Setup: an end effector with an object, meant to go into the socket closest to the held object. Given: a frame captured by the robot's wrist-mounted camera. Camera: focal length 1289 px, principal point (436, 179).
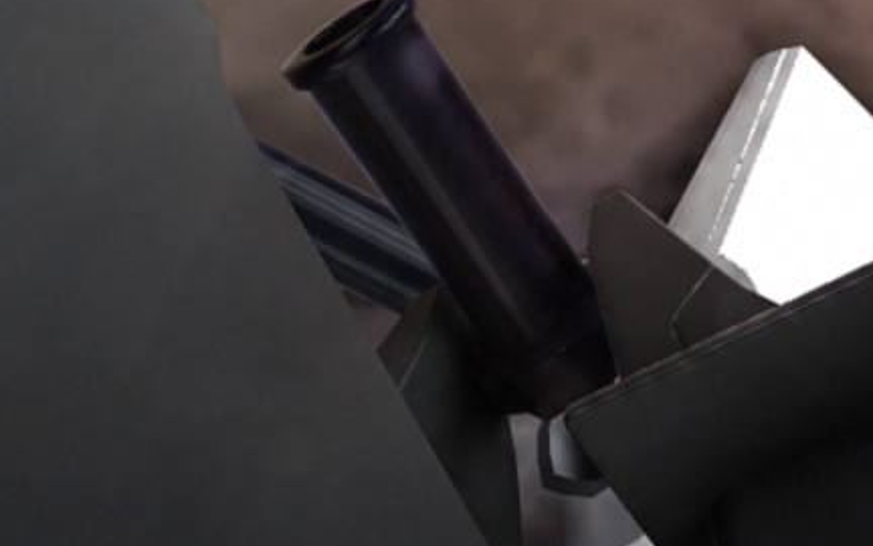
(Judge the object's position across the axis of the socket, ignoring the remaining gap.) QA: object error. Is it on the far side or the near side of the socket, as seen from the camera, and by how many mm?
Near side, 4.9 mm
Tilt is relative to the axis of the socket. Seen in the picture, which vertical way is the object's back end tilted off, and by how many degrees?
Up, 14.4°
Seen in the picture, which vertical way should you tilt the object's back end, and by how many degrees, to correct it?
Down, 14.4°
